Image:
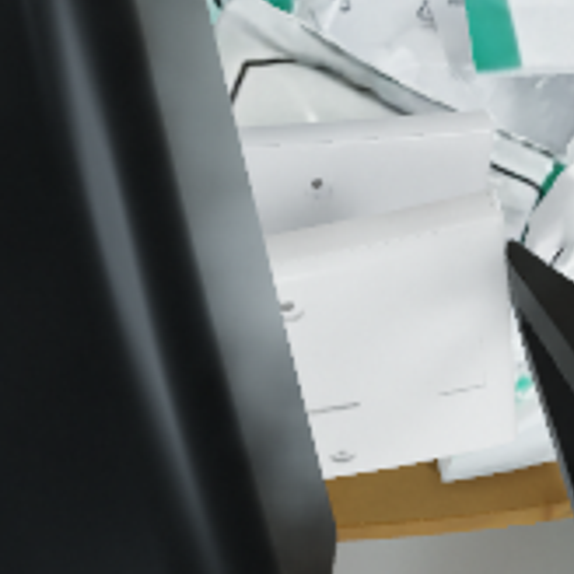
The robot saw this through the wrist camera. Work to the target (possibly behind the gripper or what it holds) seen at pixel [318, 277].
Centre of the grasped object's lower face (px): [316, 362]
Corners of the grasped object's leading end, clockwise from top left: [59, 271], [495, 187], [512, 417], [190, 472]
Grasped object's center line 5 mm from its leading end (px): [317, 379]
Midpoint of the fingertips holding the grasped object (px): [295, 312]
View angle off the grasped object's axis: 55°
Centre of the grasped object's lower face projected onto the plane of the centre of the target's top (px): [297, 261]
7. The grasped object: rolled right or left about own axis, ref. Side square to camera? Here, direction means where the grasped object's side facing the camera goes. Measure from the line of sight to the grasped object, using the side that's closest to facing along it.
Left
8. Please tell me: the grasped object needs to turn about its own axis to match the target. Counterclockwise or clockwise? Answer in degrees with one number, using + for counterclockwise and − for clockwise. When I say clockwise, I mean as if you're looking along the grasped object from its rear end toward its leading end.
-13
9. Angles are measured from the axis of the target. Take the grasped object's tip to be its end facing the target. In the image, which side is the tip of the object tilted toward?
Right
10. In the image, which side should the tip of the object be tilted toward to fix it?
Left
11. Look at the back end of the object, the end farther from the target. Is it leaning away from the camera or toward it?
Away
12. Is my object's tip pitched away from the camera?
No.
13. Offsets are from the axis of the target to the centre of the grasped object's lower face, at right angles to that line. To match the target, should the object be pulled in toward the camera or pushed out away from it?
Pushed out
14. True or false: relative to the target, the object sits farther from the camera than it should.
False
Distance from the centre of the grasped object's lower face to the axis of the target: 8.7 mm
